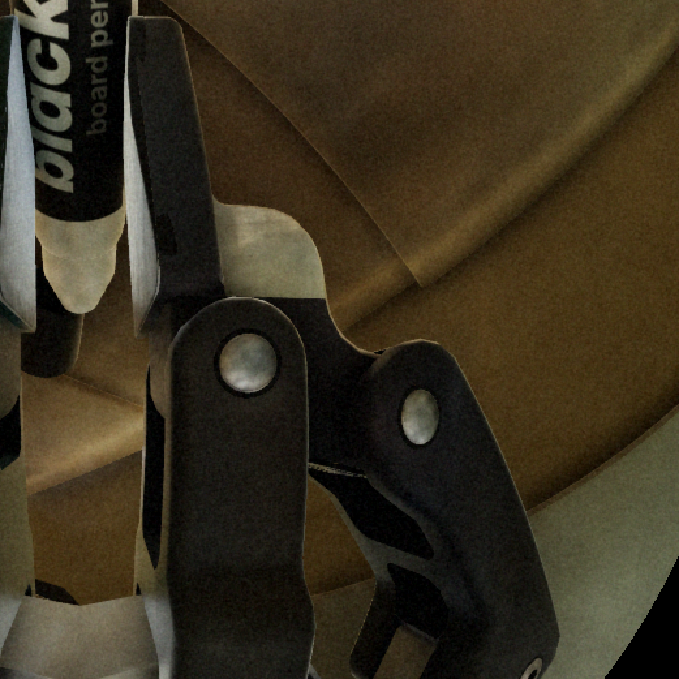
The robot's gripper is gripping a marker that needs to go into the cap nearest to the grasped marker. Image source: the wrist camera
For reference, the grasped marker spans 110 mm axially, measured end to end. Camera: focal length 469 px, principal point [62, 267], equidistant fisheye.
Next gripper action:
Swing the marker's tail end 10 degrees right and 3 degrees to the far side, pivoting on its leading end. Move the marker 6.0 mm left and 5.5 mm to the far side. Then slide it straight in.

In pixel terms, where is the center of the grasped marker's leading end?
[79, 299]

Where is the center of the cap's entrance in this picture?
[54, 289]

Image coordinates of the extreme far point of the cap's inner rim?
[59, 268]

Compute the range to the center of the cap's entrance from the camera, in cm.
10.9 cm

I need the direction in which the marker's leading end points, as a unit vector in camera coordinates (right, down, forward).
[0.03, 0.71, 0.70]

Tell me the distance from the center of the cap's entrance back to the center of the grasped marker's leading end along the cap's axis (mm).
4.3

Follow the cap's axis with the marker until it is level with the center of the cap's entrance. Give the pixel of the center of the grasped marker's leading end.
[76, 312]

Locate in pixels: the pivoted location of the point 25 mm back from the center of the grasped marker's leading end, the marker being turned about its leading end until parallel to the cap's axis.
[102, 206]
